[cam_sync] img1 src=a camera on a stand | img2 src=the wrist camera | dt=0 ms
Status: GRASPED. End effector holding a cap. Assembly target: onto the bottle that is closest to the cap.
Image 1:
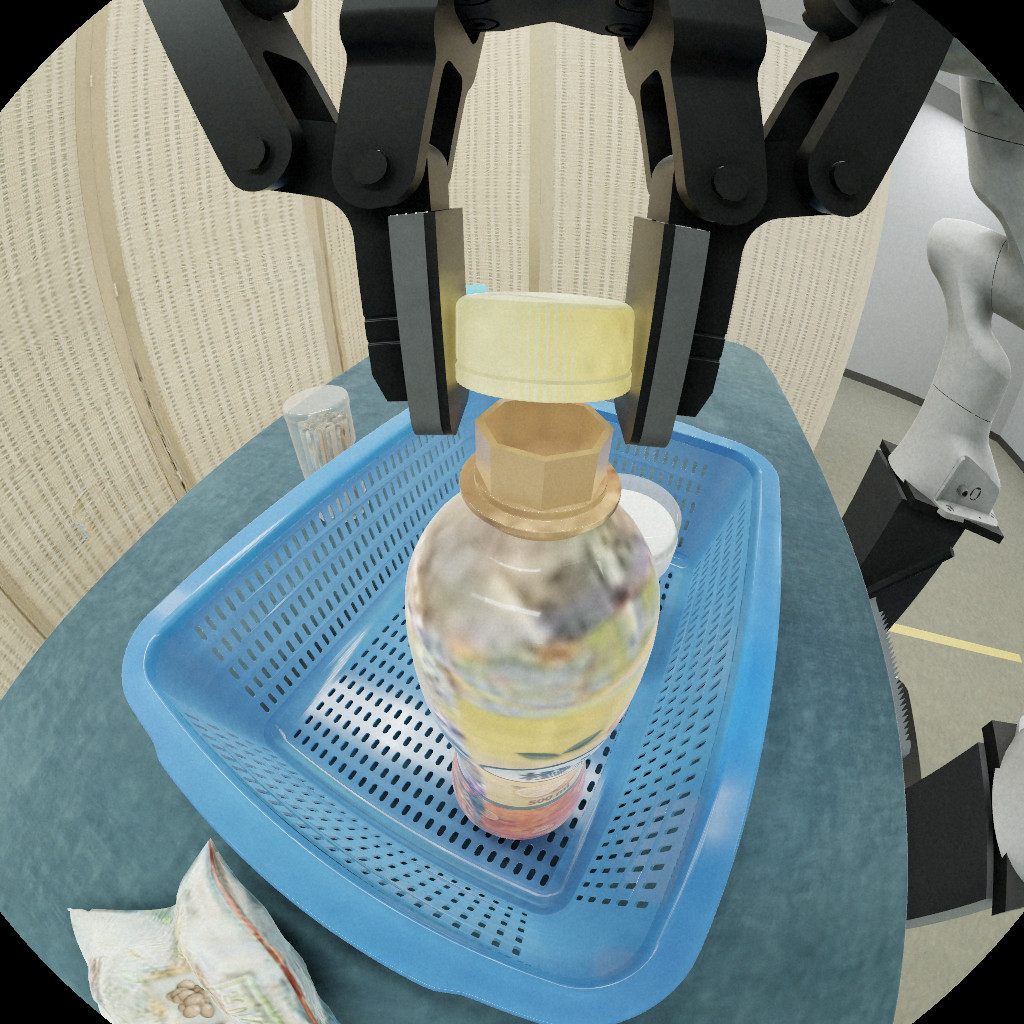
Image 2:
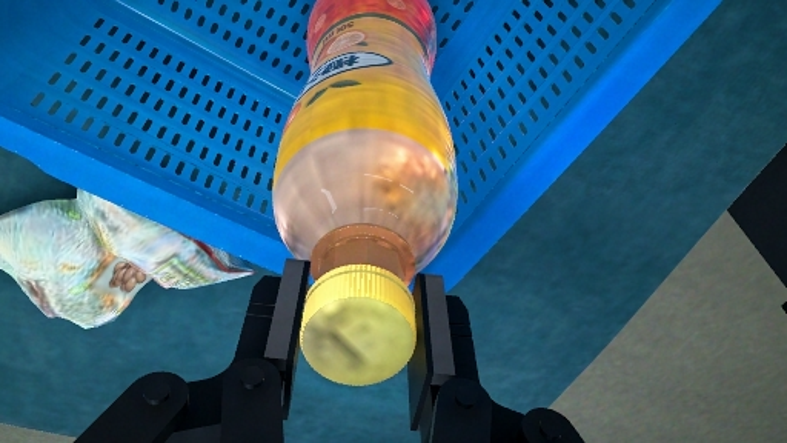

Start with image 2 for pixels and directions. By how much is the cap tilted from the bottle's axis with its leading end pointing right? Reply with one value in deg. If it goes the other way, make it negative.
-0.3
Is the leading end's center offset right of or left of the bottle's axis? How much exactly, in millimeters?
left, 0.5 mm
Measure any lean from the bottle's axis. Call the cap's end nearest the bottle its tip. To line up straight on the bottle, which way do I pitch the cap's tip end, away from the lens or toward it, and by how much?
Toward the lens, 8.9°
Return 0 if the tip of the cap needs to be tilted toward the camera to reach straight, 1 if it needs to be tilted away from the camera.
0
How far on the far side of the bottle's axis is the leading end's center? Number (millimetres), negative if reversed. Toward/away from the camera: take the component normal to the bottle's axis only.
-1.9
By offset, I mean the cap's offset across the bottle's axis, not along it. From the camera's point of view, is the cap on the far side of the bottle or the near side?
The near side
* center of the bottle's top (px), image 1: (544, 423)
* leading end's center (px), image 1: (543, 377)
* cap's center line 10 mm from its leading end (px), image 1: (545, 321)
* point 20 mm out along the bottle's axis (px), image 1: (551, 315)
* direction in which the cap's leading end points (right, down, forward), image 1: [-0.02, 0.85, 0.52]
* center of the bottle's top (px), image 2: (361, 295)
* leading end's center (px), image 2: (359, 311)
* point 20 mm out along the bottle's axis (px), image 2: (360, 349)
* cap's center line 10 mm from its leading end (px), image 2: (359, 334)
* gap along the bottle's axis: 8.1 mm
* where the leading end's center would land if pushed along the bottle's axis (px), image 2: (359, 290)
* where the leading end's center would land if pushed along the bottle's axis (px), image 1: (540, 418)
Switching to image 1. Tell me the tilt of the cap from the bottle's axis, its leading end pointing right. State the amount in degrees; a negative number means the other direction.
0.9
